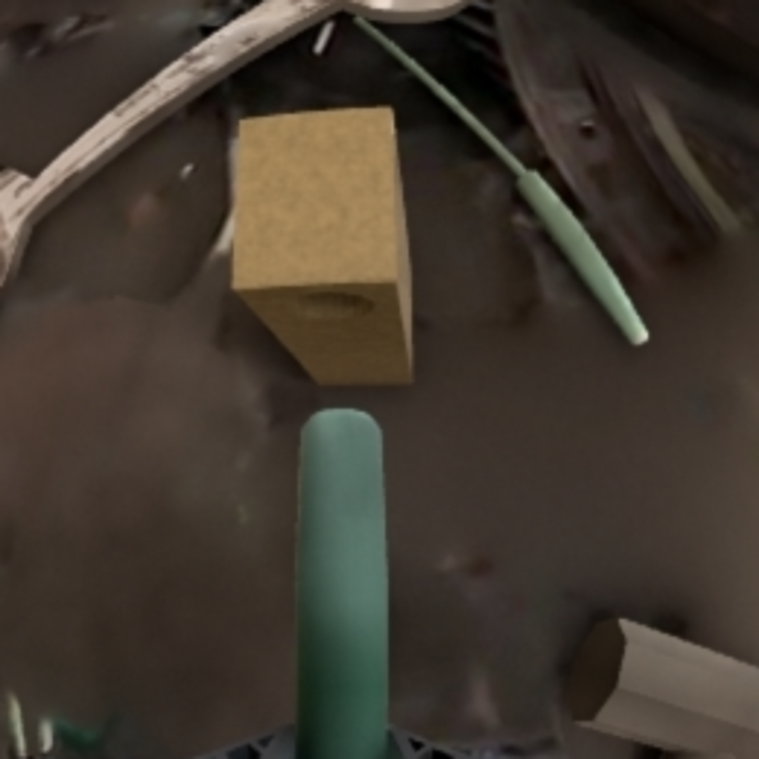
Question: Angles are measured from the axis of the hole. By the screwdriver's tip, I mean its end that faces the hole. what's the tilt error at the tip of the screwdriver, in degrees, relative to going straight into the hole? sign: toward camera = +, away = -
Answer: -8°

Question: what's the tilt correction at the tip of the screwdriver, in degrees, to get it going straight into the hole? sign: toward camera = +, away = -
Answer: +8°

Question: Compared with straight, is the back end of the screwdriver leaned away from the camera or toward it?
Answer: Toward the camera

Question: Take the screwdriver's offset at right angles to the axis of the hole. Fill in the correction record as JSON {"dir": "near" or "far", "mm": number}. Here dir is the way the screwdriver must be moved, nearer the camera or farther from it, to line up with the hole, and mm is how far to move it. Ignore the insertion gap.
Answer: {"dir": "far", "mm": 6}

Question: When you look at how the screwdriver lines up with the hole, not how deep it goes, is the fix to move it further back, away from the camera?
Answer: Yes

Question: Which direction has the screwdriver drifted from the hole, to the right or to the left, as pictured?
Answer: It has drifted to the right.

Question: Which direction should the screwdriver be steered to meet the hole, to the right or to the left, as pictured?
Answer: It should be steered to the left.
